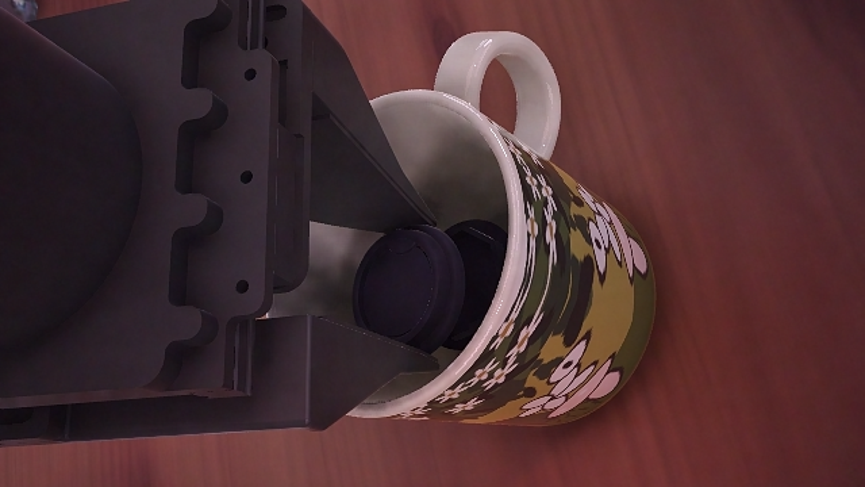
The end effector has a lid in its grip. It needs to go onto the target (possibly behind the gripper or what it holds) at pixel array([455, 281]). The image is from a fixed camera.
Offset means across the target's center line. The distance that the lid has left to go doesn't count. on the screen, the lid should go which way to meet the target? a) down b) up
b
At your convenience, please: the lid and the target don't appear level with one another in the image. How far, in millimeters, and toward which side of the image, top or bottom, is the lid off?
Toward the bottom, 6 mm
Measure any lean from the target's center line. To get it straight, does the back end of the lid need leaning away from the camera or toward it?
Toward the camera
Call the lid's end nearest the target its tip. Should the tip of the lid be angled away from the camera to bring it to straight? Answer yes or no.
yes
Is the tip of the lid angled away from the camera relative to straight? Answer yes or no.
no
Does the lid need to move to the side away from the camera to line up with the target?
No
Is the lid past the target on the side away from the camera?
Yes
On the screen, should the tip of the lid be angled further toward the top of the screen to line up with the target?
No
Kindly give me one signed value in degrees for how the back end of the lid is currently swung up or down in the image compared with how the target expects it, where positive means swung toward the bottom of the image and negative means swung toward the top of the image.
+2°
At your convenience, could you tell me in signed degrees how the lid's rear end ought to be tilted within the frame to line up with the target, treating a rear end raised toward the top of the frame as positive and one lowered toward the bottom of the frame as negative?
+2°
